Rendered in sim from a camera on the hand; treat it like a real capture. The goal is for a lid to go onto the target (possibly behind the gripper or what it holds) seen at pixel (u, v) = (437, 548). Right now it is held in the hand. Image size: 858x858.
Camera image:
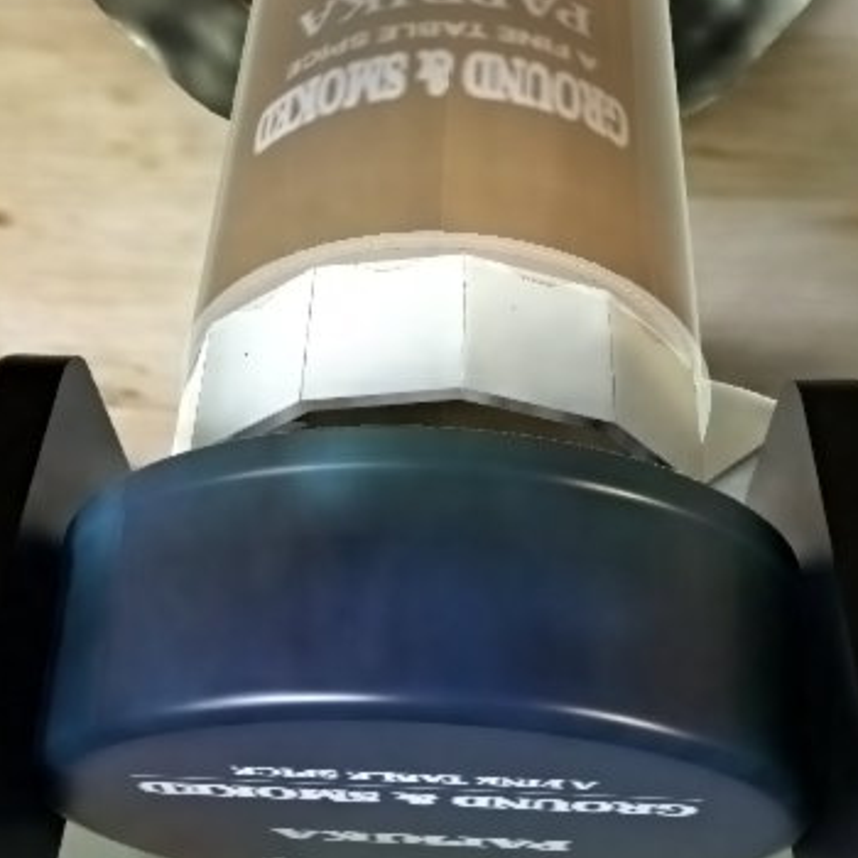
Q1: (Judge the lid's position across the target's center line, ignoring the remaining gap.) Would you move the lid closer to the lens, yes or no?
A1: No
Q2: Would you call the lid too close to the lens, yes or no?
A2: Yes
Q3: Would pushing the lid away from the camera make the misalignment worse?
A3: No
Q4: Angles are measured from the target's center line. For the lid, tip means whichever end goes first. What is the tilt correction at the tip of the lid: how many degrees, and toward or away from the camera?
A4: 7° away from the camera
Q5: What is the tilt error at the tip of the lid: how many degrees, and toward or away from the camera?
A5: 7° toward the camera
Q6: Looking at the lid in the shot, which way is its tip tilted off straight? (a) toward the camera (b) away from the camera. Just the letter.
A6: a
